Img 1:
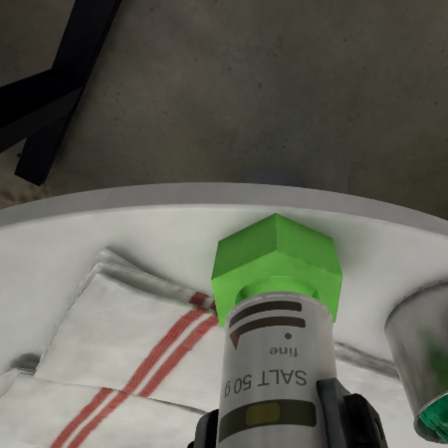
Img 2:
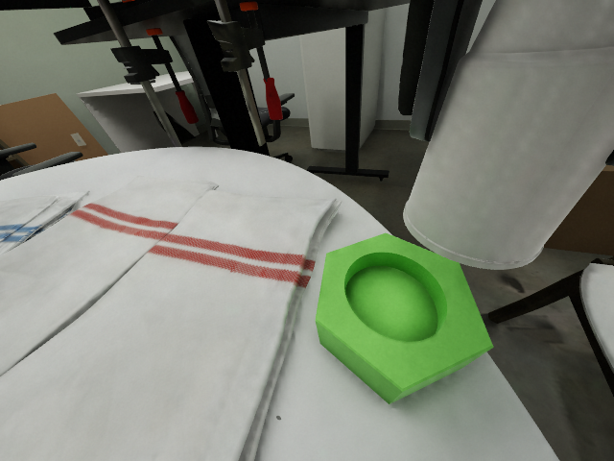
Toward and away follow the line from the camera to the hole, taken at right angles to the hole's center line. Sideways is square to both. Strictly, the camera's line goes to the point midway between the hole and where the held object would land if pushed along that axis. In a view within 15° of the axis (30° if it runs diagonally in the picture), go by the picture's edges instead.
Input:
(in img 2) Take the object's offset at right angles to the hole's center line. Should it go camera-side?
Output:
Yes.
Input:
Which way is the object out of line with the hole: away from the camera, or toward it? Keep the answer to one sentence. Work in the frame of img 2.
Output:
It is out of line away from the camera.
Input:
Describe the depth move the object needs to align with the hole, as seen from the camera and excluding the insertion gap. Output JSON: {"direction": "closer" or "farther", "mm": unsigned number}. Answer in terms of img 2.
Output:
{"direction": "closer", "mm": 22.3}
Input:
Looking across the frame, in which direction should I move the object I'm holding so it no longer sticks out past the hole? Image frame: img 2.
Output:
To the left.
